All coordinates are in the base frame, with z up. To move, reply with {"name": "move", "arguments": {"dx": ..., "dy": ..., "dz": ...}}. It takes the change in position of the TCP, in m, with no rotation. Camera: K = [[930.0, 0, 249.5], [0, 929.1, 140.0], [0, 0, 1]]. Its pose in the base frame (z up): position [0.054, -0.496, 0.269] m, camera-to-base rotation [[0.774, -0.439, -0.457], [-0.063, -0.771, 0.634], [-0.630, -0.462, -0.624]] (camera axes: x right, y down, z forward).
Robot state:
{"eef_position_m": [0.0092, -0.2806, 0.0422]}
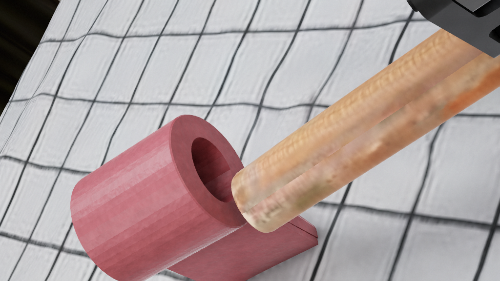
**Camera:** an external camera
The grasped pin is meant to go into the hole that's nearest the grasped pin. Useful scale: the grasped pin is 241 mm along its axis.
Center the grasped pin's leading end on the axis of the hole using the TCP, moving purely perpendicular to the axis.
{"name": "move", "arguments": {"dx": -0.0006, "dy": 0.0160, "dz": 0.0107}}
